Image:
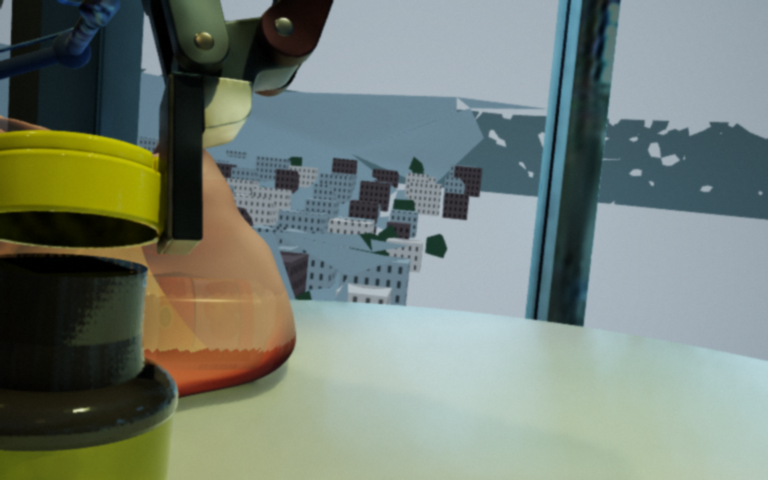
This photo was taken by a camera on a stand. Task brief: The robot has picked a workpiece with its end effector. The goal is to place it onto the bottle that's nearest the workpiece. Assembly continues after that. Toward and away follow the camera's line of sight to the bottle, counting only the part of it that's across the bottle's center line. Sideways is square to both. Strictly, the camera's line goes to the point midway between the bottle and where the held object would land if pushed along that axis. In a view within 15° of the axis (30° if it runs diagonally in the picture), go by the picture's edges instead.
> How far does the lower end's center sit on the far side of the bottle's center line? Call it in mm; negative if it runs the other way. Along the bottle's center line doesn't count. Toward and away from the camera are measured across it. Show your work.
Lower end at (68,231), bottle at (66,263)
Gap along the axis ≈ 6.8 mm
Pushed straight on, it lands at (67,262)
Its miss has a component of 0.6 px further from the camera
Scale that way ≈ 0.69 px/mm
Offset = 0.6 / 0.69 = 0.9 mm
Answer: 0.9
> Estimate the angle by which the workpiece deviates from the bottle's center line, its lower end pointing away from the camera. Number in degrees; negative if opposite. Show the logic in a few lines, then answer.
If it were straight, the workpiece would be seen about 84° from end-on
It's seen about 102° from end-on
Its rear end leans 102 - 84 = 18° further from the camera, so its lower end points nearer to the camera
Answer: -18
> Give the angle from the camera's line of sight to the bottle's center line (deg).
81°
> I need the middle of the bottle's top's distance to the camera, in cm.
16.3 cm
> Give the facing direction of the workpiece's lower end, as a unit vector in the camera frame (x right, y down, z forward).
[0.03, 0.98, -0.20]
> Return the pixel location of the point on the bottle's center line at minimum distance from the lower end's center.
(68,232)
